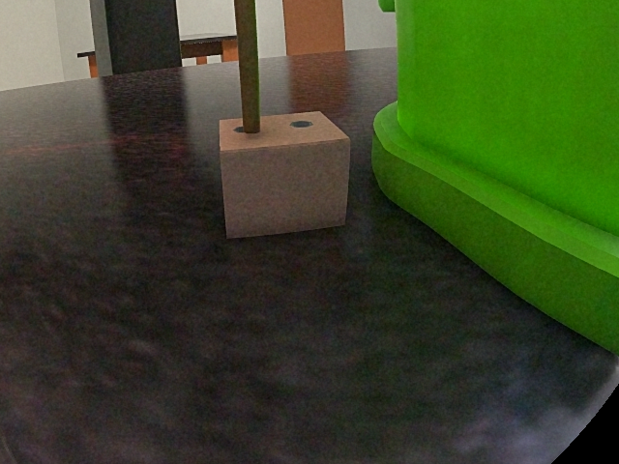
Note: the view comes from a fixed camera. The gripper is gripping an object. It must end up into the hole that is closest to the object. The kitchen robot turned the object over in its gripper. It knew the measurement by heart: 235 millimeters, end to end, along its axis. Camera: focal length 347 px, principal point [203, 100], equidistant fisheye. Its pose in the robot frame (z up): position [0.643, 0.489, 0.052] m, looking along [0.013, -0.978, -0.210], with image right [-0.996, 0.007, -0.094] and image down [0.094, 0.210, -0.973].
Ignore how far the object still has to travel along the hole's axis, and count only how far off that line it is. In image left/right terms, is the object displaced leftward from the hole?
No
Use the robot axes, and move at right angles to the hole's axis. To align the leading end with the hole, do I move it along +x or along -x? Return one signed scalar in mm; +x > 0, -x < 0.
1.2
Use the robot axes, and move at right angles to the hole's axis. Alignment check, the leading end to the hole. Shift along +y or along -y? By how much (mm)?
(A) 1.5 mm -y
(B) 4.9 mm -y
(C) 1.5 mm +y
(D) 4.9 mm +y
B
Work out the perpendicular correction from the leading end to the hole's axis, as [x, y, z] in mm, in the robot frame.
[1.2, -4.9, 0.0]
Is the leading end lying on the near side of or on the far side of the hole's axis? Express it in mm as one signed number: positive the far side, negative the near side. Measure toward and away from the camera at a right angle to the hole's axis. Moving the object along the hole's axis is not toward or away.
-4.8
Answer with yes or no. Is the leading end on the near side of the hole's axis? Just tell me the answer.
Yes
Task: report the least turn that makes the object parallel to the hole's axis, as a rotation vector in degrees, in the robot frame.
[0, 1, 0]
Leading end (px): [252, 131]
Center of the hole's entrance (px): [245, 129]
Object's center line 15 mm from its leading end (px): [249, 72]
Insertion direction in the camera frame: [0.09, 0.97, 0.21]
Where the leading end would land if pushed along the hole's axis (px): [252, 134]
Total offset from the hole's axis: 5.1 mm
